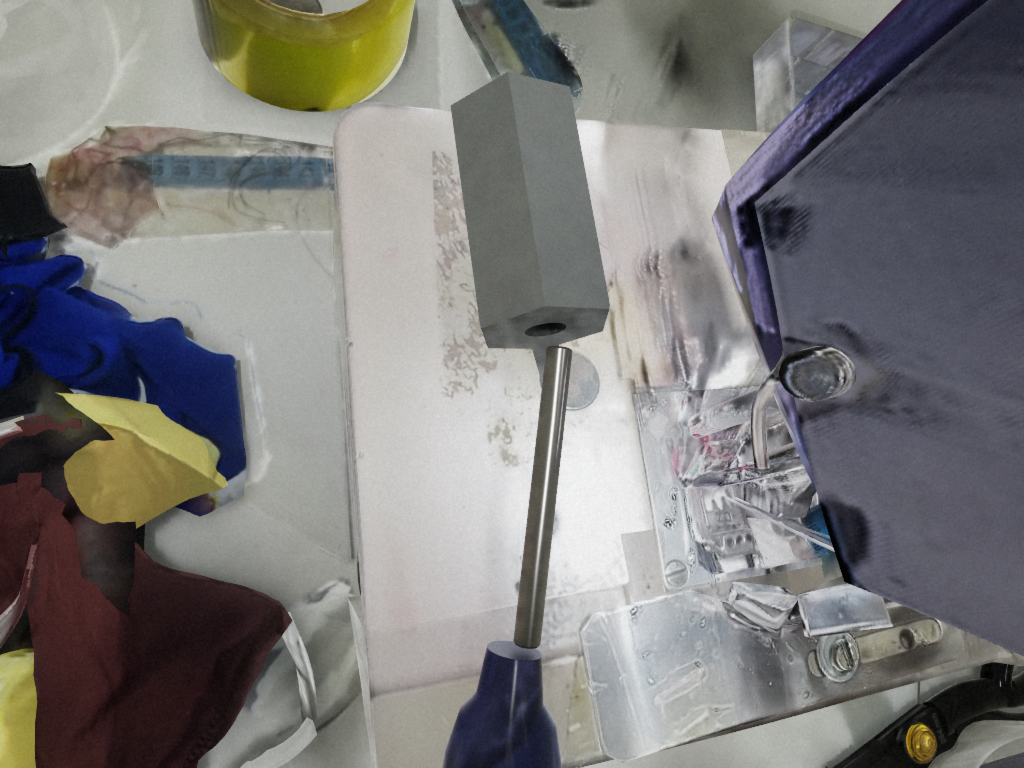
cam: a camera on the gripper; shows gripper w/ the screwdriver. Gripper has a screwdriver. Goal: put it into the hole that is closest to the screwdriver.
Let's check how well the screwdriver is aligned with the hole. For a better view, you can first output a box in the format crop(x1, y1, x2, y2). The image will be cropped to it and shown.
crop(470, 300, 690, 520)
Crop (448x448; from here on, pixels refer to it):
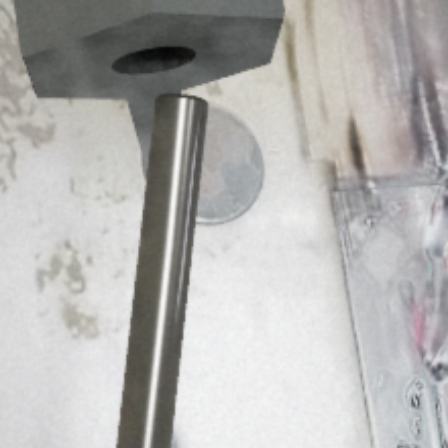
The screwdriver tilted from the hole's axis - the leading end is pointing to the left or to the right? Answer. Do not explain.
right
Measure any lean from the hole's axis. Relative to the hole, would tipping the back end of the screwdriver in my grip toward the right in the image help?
Yes
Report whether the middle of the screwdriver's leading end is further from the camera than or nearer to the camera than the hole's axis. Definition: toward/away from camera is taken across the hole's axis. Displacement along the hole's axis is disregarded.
further
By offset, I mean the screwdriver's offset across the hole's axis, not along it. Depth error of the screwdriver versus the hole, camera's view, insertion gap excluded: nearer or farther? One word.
farther
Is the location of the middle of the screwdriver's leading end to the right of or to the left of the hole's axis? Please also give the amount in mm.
right, 2.0 mm
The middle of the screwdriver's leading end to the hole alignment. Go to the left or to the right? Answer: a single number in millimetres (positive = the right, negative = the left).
-2.0
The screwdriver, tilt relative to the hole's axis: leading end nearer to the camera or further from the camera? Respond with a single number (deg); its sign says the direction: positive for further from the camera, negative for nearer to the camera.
-7
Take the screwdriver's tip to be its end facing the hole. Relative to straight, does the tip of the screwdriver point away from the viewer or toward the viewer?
toward
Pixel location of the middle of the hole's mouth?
[153, 60]
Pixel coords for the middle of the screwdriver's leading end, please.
[182, 97]
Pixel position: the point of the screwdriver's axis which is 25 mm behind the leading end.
[153, 382]
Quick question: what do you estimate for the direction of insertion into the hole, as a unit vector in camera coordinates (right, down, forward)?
[-0.14, -0.97, 0.22]
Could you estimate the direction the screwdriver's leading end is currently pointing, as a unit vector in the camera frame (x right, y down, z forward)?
[0.10, -0.99, 0.08]
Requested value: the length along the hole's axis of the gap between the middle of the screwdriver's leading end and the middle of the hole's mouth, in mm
2.8 mm
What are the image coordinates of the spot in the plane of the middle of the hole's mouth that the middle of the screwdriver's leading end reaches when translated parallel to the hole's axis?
[177, 66]
